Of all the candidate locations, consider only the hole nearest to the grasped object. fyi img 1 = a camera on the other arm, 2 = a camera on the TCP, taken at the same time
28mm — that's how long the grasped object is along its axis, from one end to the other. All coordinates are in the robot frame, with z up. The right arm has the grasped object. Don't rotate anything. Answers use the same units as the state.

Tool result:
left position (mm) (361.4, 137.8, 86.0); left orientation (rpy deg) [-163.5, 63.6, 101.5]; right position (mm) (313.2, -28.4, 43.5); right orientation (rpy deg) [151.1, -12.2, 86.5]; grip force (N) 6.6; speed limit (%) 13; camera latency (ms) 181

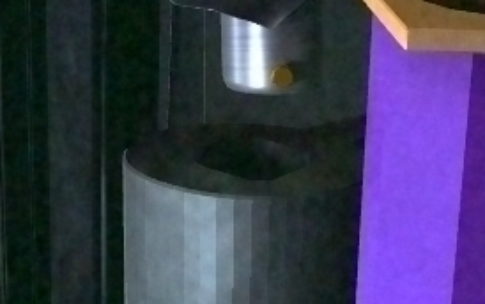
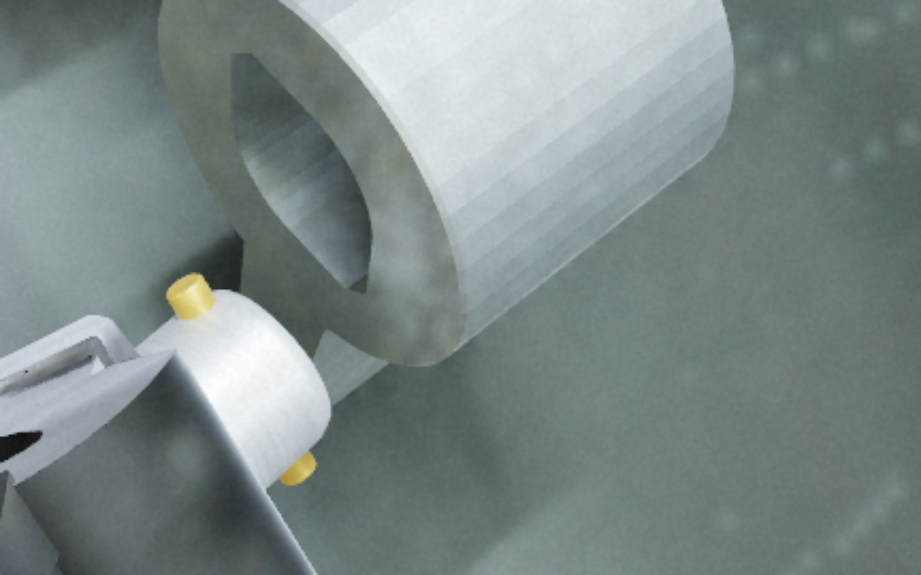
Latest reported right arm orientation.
[151.1, -12.2, 86.5]
